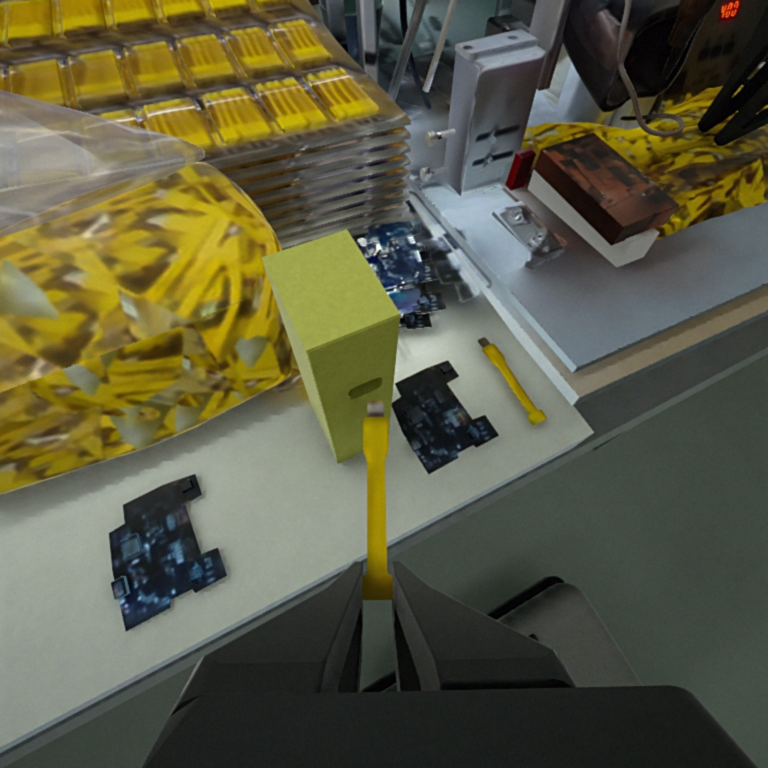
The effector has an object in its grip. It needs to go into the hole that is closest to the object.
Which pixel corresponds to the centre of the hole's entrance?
[365, 388]
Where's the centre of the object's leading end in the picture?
[375, 401]
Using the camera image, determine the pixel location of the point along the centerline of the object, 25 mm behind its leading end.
[376, 465]
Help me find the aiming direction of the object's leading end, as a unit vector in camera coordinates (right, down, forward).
[-0.02, -0.89, 0.45]
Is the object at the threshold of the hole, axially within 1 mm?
No
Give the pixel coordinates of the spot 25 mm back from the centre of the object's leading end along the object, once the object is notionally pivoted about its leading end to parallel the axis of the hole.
[405, 458]
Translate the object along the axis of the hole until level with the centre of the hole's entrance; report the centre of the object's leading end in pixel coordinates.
[364, 380]
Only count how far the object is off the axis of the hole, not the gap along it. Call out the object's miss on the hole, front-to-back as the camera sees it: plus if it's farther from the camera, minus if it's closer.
-7.2 mm
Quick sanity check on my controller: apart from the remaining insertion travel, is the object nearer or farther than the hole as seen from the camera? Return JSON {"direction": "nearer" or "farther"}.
{"direction": "nearer"}
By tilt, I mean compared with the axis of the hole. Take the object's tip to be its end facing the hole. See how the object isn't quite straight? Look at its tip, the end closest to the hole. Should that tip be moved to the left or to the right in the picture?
Left
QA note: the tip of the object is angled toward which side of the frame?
Right
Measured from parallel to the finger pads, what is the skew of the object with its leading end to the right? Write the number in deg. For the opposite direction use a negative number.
0
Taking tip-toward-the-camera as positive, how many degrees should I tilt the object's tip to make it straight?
5 degrees
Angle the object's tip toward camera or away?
toward
